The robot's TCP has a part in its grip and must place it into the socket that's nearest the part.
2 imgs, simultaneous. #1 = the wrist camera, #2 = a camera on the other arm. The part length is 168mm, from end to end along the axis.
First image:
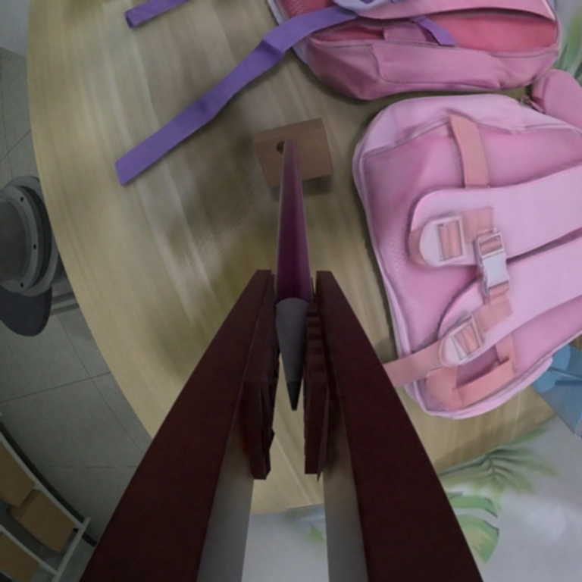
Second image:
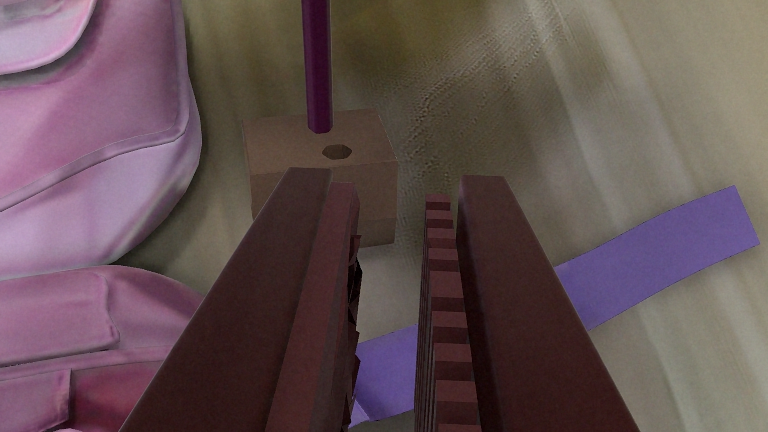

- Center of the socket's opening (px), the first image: (283, 147)
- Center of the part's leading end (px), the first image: (290, 144)
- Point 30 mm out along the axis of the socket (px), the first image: (283, 165)
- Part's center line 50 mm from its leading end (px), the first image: (290, 166)
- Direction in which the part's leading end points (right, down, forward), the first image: [-0.01, -0.65, 0.76]
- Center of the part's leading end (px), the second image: (320, 126)
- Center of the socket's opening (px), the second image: (336, 151)
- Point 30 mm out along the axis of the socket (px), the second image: (335, 70)
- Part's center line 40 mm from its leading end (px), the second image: (316, 17)
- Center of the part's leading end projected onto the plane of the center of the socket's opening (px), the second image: (321, 163)
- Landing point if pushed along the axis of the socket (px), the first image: (290, 137)
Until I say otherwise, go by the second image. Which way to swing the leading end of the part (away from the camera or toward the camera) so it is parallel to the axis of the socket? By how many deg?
Toward, 8.8°
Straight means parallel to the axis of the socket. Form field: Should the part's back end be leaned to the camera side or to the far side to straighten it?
The back end should be leaned 8.8° to the far side.
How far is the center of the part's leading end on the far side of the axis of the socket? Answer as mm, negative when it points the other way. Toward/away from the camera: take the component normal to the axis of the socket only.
-7.1
